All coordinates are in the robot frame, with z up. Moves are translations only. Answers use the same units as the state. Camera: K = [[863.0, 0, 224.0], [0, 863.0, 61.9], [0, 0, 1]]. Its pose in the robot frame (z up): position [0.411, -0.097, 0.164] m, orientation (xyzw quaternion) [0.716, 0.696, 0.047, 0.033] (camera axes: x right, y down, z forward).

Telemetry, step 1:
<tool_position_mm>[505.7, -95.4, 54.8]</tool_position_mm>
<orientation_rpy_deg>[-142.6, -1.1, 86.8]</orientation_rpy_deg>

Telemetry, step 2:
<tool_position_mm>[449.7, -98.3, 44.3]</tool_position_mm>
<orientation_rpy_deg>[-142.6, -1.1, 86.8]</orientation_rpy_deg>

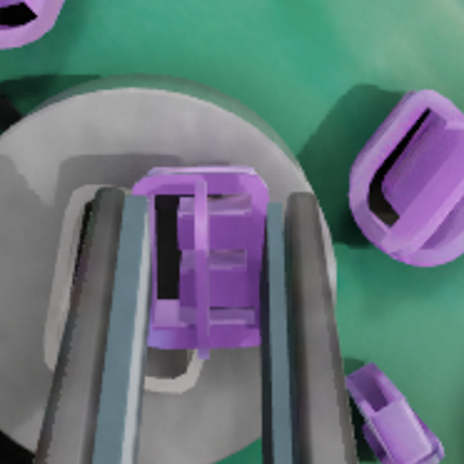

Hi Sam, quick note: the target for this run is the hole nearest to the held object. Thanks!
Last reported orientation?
[-142.6, -1.1, 86.8]
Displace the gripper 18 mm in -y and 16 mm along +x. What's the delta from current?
[16.0, -18.0, 0.0]
